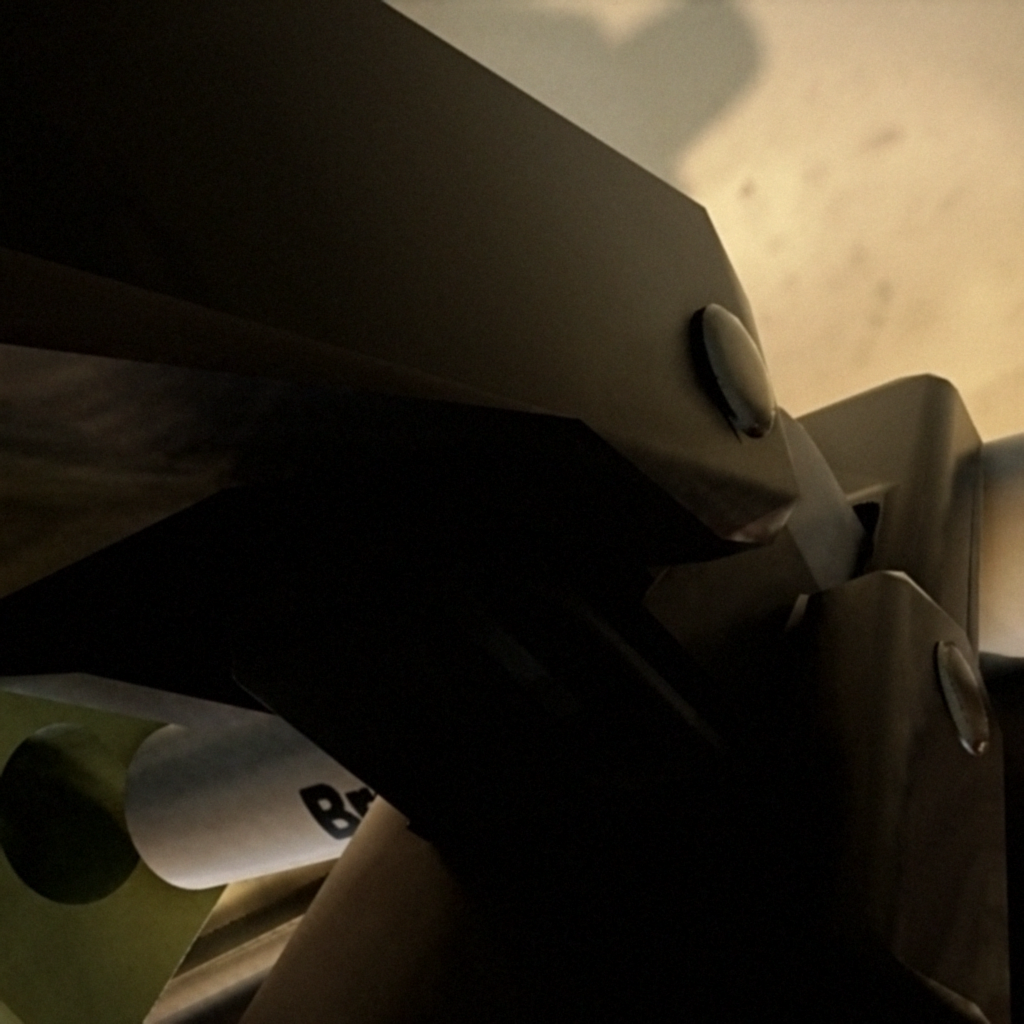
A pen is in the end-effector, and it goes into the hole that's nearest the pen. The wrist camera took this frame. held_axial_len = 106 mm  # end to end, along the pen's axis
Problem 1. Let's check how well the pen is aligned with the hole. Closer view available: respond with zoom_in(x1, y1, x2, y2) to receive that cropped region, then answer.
zoom_in(0, 514, 510, 1024)
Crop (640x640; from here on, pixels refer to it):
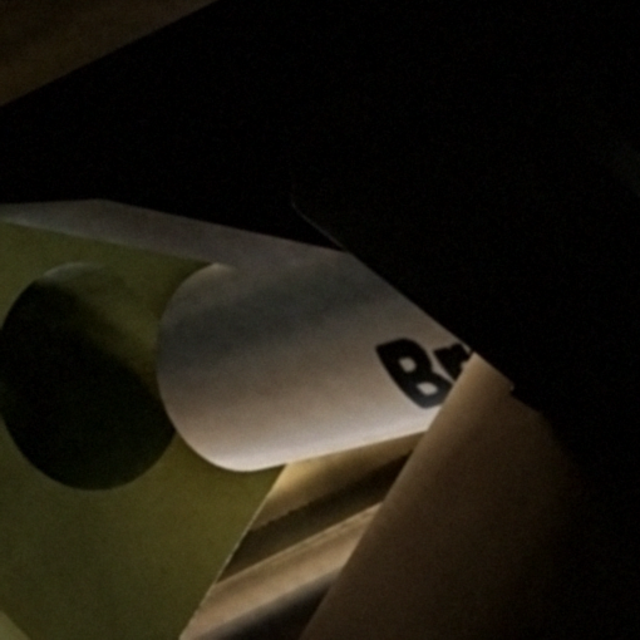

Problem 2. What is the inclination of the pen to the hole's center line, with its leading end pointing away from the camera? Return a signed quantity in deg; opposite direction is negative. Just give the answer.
1

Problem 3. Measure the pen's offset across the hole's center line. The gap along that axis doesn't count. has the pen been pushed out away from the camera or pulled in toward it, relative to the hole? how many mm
pushed out away from the camera, 8 mm

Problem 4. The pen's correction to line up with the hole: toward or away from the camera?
Toward

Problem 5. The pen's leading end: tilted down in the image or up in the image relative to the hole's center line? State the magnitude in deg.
0°
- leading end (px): (240, 364)
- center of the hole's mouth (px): (95, 373)
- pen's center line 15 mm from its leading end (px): (363, 326)
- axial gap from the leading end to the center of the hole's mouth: 8 mm
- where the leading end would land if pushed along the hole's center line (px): (176, 383)
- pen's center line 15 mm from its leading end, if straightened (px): (366, 327)
